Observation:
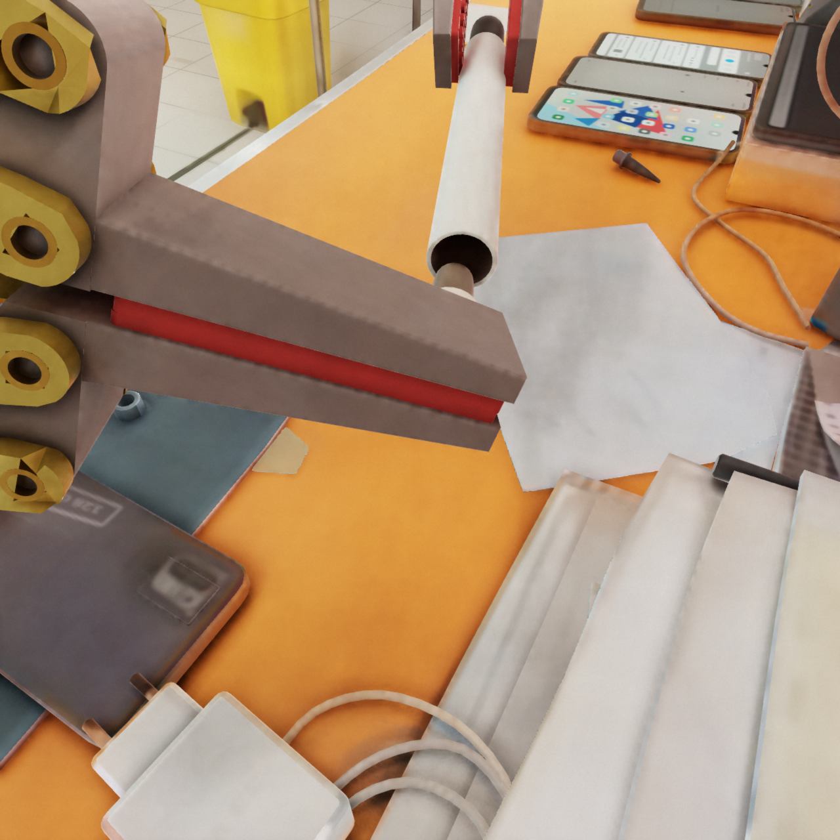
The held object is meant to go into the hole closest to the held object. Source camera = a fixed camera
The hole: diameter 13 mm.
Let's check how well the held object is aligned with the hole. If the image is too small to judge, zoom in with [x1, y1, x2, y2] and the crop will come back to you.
[380, 190, 520, 330]
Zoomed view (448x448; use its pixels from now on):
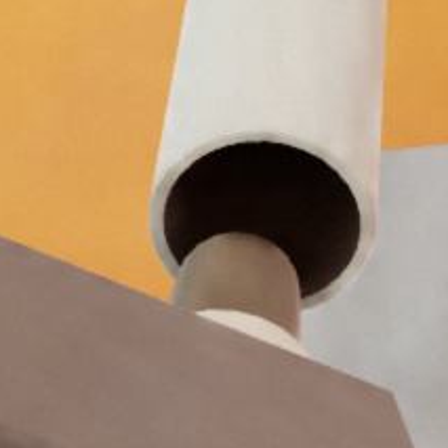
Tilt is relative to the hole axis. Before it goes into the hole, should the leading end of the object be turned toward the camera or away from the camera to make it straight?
toward
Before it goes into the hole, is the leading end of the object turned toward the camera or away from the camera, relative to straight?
away
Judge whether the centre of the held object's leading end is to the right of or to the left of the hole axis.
Left
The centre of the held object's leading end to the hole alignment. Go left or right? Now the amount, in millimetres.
Right, 1.1 mm
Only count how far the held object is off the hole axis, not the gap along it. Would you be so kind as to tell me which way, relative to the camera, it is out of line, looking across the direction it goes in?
Away from the camera
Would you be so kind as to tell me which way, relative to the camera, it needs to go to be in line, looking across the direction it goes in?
Toward the camera
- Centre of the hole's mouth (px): (261, 228)
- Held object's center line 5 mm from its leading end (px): (233, 318)
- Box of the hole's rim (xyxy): [163, 142, 360, 307]
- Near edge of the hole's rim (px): (272, 142)
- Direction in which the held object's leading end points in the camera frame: [0.10, -0.55, 0.83]
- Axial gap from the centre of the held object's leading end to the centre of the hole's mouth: 2.6 mm
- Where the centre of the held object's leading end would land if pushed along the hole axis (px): (240, 265)
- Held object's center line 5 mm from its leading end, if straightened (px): (231, 337)
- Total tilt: 16.2 degrees
